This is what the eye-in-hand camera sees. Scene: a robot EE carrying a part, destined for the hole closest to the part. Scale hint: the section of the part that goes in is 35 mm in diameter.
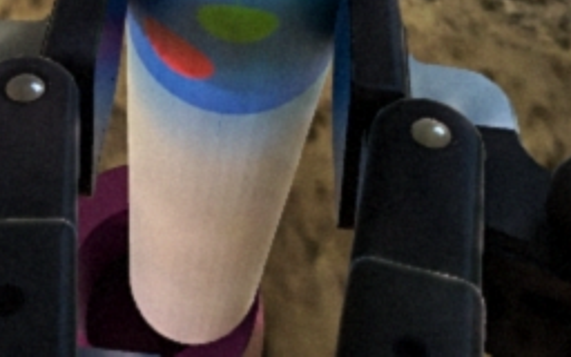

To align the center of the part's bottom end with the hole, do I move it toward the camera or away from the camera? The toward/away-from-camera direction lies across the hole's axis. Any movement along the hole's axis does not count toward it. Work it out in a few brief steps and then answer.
Lower end at x=193, y=272, hole at x=142, y=282
Gap along the axis ≈ 8.2 mm
Pushed straight in, it lands at x=195, y=281
Its miss has a component of 17.2 px toward the camera
Scale that way ≈ 3.93 px/mm
Offset = 17.2 / 3.93 = 4.4 mm
So: Away
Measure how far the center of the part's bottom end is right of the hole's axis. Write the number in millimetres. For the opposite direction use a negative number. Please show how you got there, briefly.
Lower end at x=193, y=272, hole at x=142, y=282
Gap along the axis ≈ 8.2 mm
Pushed straight in, it lands at x=195, y=281
Its miss has a component of 52.1 px right
Scale that way ≈ 3.68 px/mm
Offset = 52.1 / 3.68 = 14.2 mm
So: 14.2
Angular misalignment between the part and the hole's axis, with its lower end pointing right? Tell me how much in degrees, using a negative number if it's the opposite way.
-4
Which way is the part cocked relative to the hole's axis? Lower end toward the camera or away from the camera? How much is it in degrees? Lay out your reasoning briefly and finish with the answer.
Lower end at x=193, y=272
50 mm back along its center line: x=198, y=221
If it were straight, that would be at x=179, y=210
The difference has a component of 16.2 px toward the camera
At about 4.4 px/mm, that's 16.2 / 4.4 = 3.7 mm
Its upper end leans asin(3.7 / 50) = 4° that way, so its lower end points away from the camera
So: Away, 4 degrees
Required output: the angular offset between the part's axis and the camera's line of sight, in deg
13 degrees
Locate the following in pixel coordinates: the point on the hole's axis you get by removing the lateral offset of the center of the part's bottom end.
x=139, y=273
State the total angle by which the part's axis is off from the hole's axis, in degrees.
6 degrees
